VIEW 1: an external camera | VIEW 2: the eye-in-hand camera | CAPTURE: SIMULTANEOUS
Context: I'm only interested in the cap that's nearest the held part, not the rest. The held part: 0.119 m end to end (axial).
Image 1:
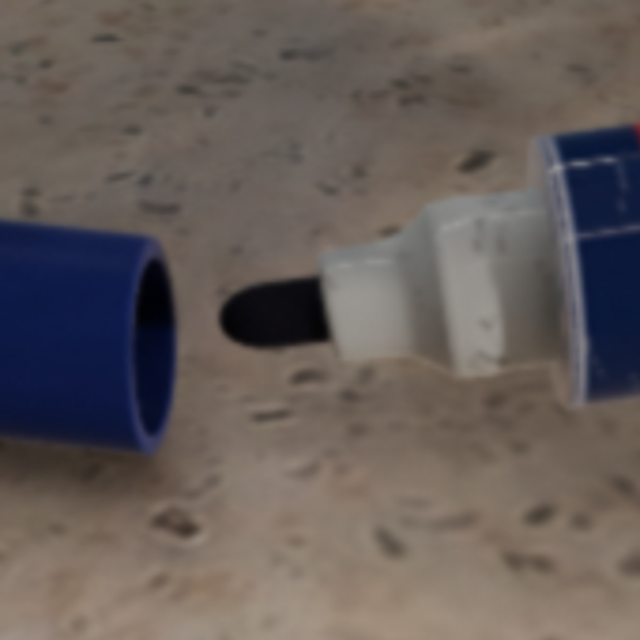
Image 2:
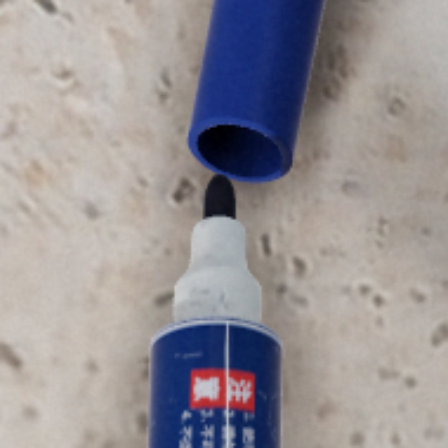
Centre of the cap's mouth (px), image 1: (154, 348)
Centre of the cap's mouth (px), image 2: (239, 153)
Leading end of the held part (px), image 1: (219, 322)
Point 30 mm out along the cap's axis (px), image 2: (197, 369)
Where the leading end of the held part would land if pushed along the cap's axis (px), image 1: (142, 314)
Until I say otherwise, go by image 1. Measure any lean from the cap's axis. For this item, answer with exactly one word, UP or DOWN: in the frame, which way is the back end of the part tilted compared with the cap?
UP
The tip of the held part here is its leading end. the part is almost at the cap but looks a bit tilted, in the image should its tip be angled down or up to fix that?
its tip should be angled up.
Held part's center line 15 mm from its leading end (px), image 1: (427, 294)
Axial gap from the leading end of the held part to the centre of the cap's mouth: 5 mm
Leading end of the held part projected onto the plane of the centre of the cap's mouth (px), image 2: (228, 134)
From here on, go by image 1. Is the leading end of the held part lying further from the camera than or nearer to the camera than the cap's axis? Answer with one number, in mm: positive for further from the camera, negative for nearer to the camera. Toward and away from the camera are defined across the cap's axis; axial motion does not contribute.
-4
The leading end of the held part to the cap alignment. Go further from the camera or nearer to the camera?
Further
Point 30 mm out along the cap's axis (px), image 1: (557, 391)
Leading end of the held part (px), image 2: (220, 176)
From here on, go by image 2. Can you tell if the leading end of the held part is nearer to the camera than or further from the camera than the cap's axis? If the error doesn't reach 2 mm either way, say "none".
Nearer
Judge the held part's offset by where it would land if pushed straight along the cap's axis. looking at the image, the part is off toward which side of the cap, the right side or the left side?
the left side
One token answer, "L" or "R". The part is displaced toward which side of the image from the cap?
L
